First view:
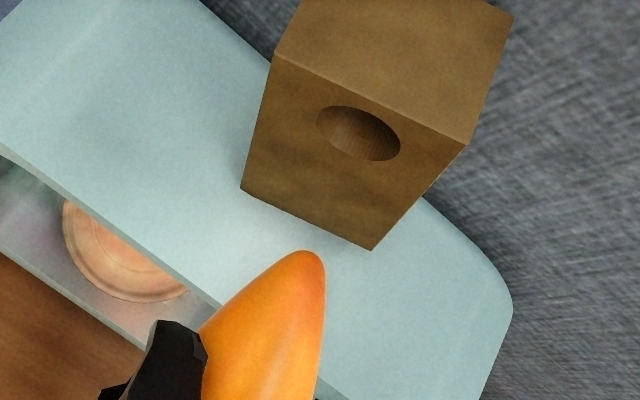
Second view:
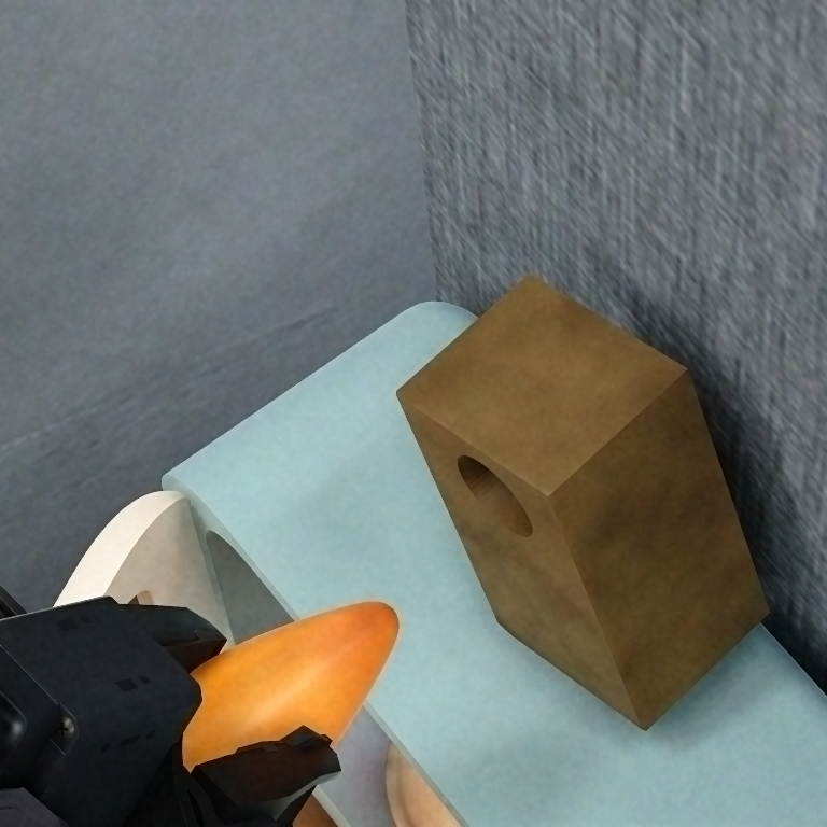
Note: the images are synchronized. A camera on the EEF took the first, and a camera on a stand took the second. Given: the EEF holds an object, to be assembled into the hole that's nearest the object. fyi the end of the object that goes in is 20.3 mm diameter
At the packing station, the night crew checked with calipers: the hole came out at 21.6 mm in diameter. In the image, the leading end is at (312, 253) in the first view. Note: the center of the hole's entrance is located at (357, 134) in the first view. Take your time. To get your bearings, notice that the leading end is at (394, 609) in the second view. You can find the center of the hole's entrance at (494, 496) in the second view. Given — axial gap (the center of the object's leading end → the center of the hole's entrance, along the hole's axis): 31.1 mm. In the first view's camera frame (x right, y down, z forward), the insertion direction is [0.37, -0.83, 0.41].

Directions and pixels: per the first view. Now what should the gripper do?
Tilt the object's rear end 4 deg right, pivoting on its leading end. Shift the object 1.5 mm left and 3.1 mm toward the camera. Then push it straight in.
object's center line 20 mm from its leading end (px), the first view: (271, 331)
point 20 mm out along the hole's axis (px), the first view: (326, 204)
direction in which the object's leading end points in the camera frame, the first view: [0.44, -0.80, 0.41]
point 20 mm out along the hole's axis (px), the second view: (424, 560)
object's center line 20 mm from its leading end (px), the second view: (317, 672)
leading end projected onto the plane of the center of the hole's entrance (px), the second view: (504, 509)
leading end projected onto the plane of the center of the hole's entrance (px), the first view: (360, 143)
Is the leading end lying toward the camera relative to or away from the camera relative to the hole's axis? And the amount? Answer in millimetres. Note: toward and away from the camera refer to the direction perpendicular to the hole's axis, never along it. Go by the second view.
away, 1.2 mm
